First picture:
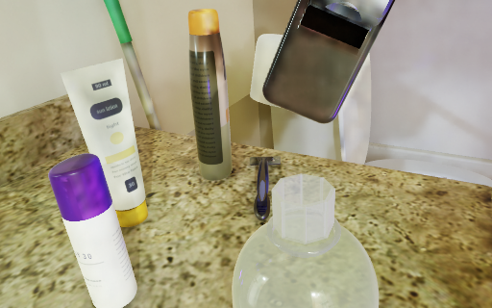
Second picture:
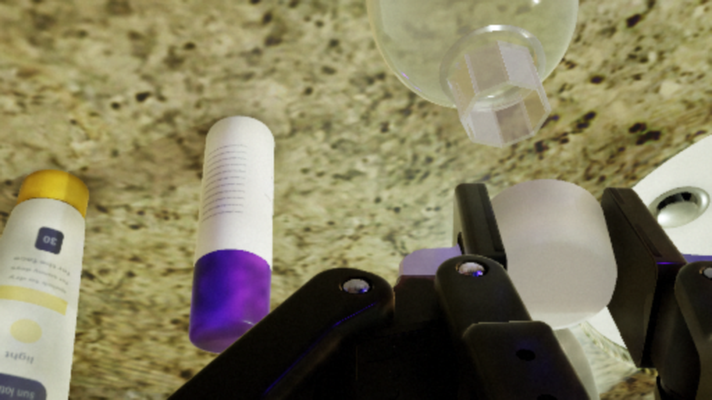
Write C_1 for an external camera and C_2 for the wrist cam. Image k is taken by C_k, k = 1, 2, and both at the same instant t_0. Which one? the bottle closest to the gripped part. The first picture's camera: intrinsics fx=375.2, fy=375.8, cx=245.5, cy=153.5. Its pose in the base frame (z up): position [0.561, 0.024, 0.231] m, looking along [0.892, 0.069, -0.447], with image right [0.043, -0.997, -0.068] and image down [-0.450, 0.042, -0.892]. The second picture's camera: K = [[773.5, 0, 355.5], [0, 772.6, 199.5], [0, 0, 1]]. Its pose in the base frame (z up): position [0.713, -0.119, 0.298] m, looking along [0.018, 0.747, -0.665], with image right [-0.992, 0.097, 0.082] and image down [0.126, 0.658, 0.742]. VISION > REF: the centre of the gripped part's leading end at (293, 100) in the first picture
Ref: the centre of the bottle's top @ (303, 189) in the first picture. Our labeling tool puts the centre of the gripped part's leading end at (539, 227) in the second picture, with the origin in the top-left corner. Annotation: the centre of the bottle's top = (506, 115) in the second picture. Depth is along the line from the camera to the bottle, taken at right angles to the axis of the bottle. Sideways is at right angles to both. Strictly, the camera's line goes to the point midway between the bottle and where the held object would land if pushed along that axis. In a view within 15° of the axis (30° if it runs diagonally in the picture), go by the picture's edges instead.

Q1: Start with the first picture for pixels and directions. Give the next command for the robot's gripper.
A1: Tilt the gripped part's back end 8.7° left and 8.3° towards the camera, pivoting on its leading end. Shift the gripped part 3.2 mm right. Then slide it straight on.
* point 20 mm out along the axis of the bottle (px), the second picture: (524, 173)
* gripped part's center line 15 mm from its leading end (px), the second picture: (548, 275)
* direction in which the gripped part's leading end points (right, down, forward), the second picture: [0.06, -0.64, 0.77]
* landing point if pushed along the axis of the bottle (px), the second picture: (507, 124)
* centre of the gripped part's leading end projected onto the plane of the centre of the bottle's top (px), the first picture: (294, 190)

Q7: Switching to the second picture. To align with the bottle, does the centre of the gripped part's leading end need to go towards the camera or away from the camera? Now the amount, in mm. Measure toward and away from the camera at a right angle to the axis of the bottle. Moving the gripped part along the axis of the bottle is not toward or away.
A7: towards, 3.2 mm

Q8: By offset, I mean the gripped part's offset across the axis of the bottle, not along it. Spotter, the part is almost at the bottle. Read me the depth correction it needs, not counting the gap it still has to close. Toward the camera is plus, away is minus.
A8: +3.2 mm
